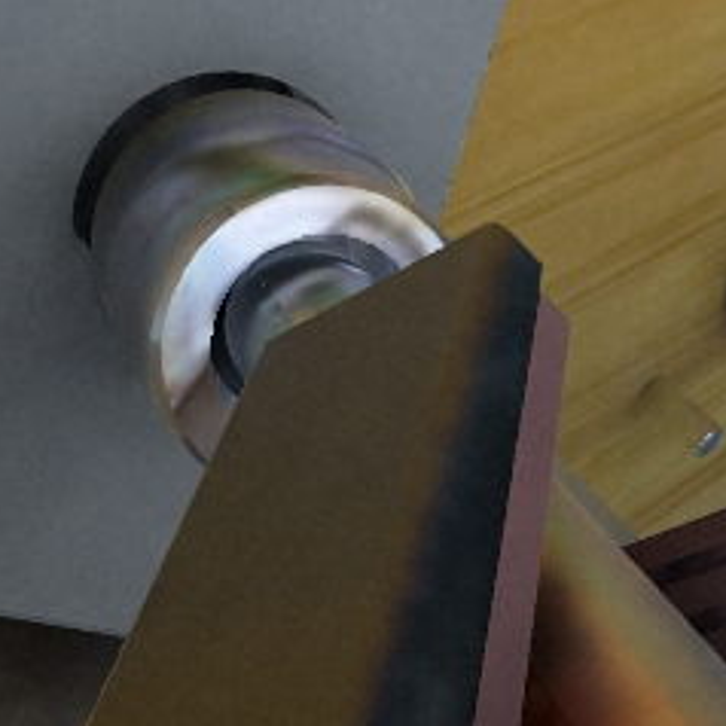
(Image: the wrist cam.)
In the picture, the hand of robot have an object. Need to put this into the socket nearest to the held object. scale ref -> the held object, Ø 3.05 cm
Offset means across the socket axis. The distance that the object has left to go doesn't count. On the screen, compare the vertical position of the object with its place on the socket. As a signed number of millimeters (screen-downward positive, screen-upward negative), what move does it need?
-1.3 mm
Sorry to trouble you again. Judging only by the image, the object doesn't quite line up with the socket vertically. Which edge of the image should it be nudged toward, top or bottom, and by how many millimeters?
Top, 1.3 mm
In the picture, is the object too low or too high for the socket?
It's too low in the picture.
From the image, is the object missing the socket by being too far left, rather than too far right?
No
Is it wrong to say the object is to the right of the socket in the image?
No
